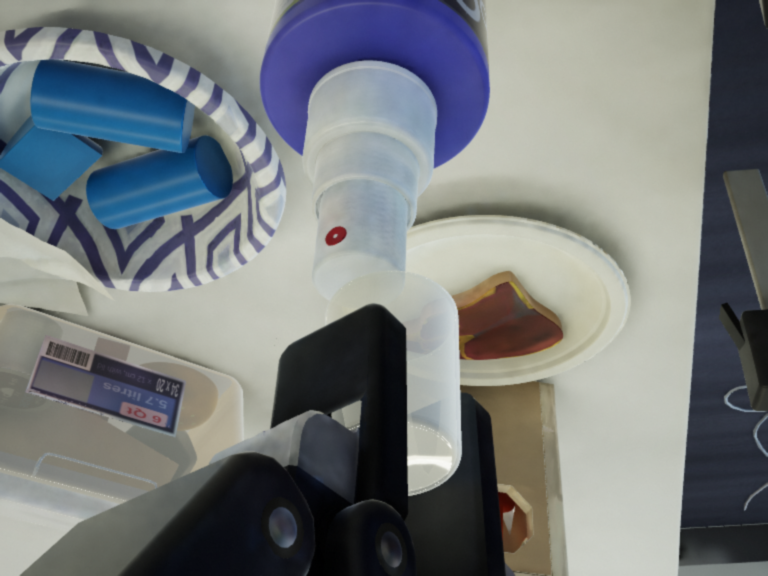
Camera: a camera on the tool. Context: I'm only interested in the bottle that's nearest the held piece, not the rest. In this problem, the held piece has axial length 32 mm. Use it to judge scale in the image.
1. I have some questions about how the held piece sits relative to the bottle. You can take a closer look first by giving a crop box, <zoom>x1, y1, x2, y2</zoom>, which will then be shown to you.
<zoom>260, 170, 570, 480</zoom>
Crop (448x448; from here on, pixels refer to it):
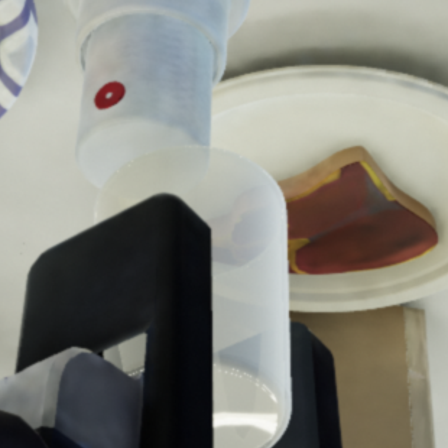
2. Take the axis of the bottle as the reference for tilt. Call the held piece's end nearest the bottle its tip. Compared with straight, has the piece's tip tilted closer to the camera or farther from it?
Farther from the camera.
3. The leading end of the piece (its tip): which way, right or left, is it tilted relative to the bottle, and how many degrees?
Left, 3°
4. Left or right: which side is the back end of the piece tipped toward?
Right
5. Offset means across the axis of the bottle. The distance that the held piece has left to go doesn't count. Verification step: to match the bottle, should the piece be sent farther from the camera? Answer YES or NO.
NO
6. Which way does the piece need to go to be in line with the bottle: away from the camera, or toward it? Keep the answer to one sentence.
It needs to go toward the camera.
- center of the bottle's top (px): (141, 163)
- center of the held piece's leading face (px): (190, 216)
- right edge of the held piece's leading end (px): (285, 220)
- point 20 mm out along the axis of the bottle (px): (128, 297)
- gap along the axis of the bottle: 5 mm
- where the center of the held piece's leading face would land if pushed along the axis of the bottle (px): (192, 185)
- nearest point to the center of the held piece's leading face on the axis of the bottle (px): (138, 194)
